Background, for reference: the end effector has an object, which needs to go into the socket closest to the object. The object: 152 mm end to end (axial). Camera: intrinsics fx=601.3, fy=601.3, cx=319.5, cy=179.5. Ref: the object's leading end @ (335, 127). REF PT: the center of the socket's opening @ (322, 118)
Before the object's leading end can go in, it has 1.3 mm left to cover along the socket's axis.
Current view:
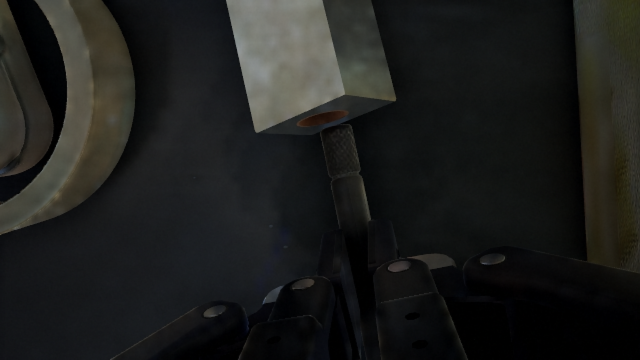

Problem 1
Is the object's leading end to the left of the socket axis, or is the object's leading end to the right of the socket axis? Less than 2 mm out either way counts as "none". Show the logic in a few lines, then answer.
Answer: Leading end at (335, 127), socket at (322, 118)
Gap along the axis ≈ 1.3 mm
Pushed straight in, it lands at (334, 122)
Its miss has a component of 10.4 px right
Scale that way ≈ 3.6 px/mm
Offset = 10.4 / 3.6 = 2.9 mm
=> Right
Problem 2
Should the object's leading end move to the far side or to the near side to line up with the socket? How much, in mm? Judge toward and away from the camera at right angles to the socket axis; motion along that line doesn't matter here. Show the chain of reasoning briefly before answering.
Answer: Leading end at (335, 127), socket at (322, 118)
Gap along the axis ≈ 1.3 mm
Pushed straight in, it lands at (334, 122)
Its miss has a component of 6.6 px to the far side
Scale that way ≈ 0.8 px/mm
Offset = 6.6 / 0.8 = 8.2 mm
=> Near side, 8.2 mm
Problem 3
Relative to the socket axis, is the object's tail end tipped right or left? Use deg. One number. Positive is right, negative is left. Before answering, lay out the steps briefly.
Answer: Leading end at (335, 127)
50 mm back along its center line: (371, 301)
If it were straight, that would be at (377, 301)
The difference has a component of 5.8 px left
At about 3.62 px/mm, that's 5.8 / 3.62 = 1.6 mm
Its tail end leans asin(1.6 / 50) = 2° that way, so its leading end points right
=> -2
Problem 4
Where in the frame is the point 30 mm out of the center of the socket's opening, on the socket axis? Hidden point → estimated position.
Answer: (348, 226)
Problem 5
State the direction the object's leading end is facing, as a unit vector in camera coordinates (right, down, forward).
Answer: [-0.20, -0.98, 0.07]
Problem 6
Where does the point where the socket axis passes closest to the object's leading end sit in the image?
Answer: (323, 123)
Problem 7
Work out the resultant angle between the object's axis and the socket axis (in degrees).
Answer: 4 degrees
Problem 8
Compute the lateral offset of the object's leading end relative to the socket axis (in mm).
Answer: 8.8 mm
